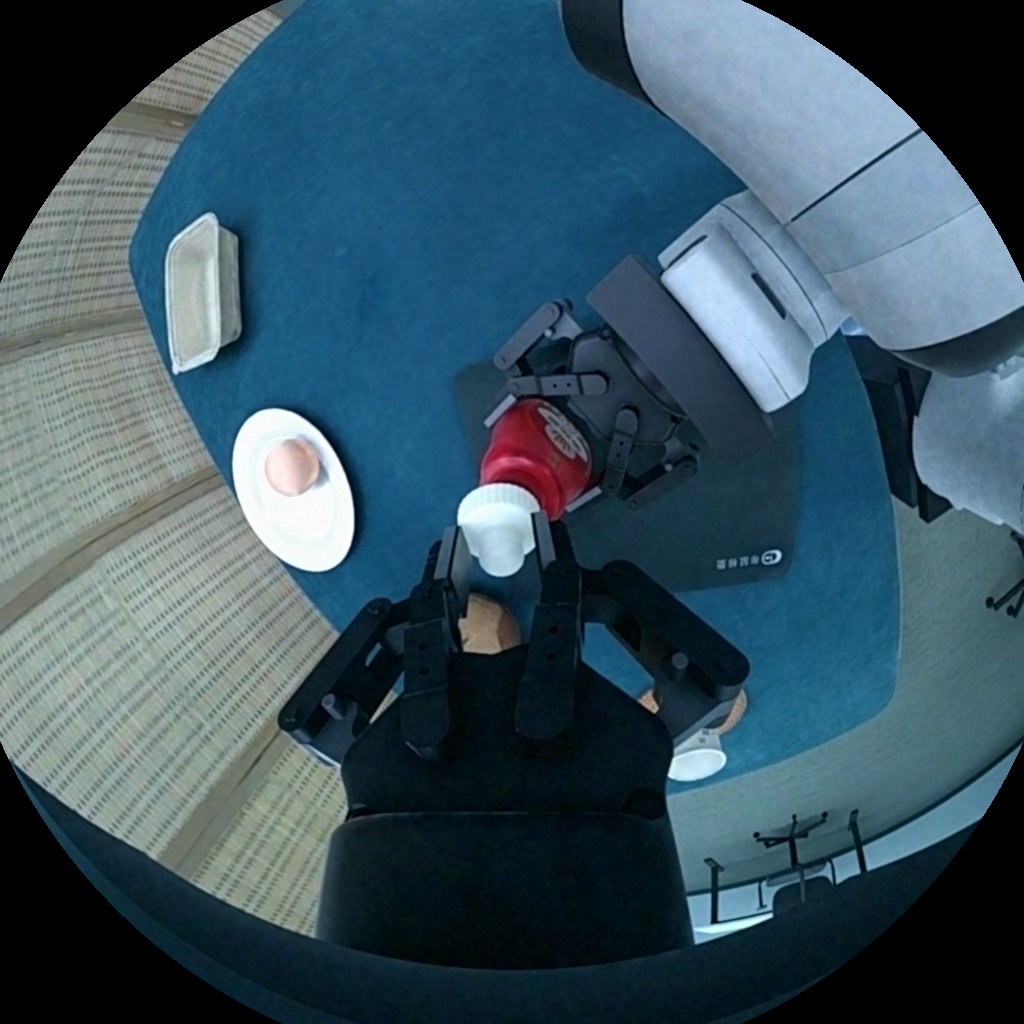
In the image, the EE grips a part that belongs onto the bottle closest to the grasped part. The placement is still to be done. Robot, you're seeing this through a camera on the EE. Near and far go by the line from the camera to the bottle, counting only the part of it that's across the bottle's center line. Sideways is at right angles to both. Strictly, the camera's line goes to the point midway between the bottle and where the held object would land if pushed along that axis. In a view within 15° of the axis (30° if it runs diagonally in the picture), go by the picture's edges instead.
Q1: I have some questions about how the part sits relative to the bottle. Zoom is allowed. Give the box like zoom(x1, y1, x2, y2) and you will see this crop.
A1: zoom(420, 420, 590, 590)
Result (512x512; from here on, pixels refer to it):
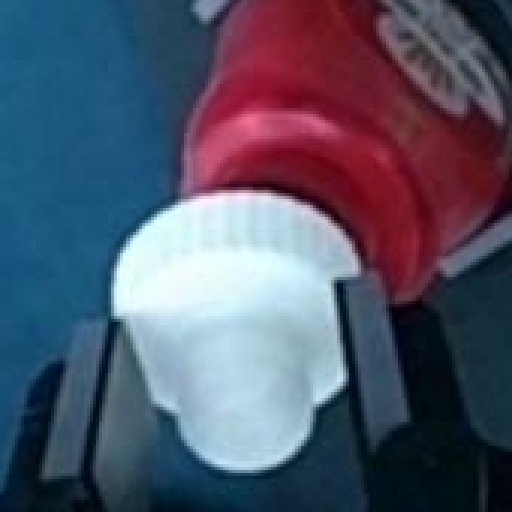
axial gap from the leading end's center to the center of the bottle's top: 13.0 mm
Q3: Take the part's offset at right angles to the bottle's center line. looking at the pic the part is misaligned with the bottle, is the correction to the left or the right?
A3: to the right
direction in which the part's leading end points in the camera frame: [-0.06, -0.68, 0.73]
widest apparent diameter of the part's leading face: 245 px
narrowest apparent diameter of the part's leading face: 178 px
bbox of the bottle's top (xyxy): [192, 169, 366, 335]
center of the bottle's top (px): [278, 254]
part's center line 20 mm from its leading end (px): [243, 380]
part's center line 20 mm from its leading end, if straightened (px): [202, 343]
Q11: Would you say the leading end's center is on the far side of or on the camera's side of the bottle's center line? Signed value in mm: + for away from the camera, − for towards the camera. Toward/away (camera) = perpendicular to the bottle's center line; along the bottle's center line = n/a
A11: 1.9
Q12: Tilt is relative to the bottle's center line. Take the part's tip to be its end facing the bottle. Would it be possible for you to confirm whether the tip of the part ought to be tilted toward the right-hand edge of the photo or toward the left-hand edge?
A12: It ought to be tilted toward the right-hand edge.
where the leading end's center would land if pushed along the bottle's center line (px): [258, 254]
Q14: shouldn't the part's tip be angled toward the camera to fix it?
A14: no
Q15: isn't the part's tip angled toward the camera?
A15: yes
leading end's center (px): [238, 286]
